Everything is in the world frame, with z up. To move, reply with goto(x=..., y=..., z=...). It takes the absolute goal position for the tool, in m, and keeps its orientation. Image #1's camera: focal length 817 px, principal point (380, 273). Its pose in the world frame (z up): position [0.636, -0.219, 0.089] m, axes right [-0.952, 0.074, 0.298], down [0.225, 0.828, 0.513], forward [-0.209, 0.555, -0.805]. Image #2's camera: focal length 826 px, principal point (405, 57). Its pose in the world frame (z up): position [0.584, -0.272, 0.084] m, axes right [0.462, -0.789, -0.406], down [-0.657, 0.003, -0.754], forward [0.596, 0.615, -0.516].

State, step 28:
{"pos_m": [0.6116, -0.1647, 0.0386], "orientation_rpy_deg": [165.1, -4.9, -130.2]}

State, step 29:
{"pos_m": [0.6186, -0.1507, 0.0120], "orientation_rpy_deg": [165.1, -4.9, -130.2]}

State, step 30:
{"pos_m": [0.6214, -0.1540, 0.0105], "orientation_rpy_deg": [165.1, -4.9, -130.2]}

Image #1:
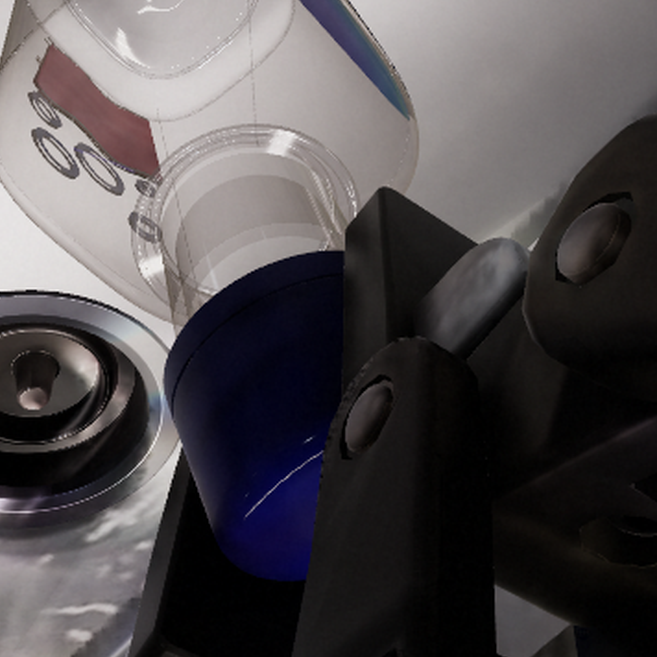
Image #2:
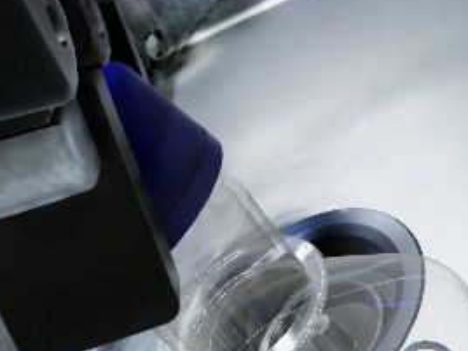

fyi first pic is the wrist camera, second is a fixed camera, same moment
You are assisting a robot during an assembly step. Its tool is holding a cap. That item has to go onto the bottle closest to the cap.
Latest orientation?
[165.1, -4.9, -130.2]

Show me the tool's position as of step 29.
[0.6186, -0.1507, 0.0120]
